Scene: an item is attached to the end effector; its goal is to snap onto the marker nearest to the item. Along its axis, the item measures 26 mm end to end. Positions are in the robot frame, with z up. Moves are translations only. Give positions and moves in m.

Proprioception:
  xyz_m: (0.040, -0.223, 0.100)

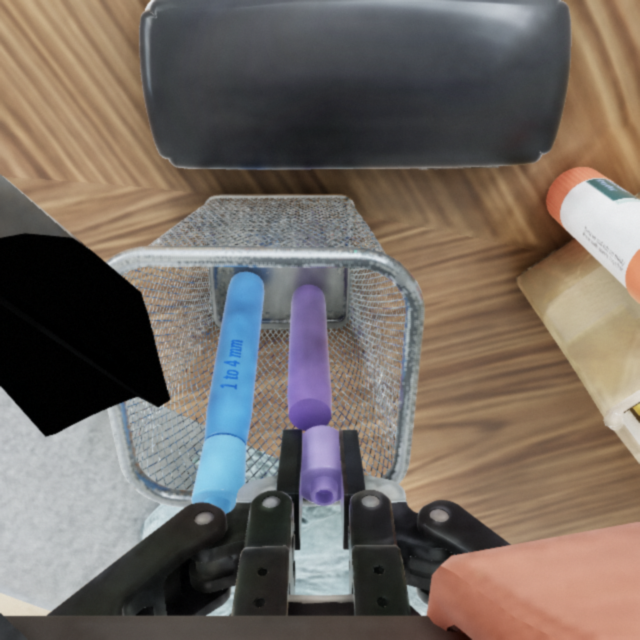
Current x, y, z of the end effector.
(0.040, -0.223, 0.100)
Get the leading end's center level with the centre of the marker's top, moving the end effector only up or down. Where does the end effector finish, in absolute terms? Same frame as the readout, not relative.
(0.040, -0.223, 0.094)
